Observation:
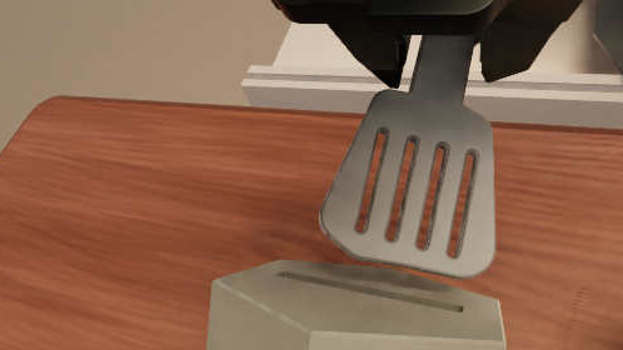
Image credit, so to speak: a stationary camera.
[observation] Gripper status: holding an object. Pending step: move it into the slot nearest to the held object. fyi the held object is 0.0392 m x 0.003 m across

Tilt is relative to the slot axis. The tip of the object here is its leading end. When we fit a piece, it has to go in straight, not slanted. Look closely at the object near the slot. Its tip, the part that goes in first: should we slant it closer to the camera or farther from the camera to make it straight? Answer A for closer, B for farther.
B

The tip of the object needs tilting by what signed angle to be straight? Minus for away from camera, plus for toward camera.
-18°

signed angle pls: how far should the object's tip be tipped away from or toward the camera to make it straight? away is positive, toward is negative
+18°

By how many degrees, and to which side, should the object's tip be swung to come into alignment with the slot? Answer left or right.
5 degrees, right

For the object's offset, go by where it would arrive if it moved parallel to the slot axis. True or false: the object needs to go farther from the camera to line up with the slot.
True

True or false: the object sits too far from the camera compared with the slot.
False

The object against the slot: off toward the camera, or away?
toward the camera

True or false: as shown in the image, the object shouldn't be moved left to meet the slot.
False

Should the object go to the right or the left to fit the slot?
It should go to the left.
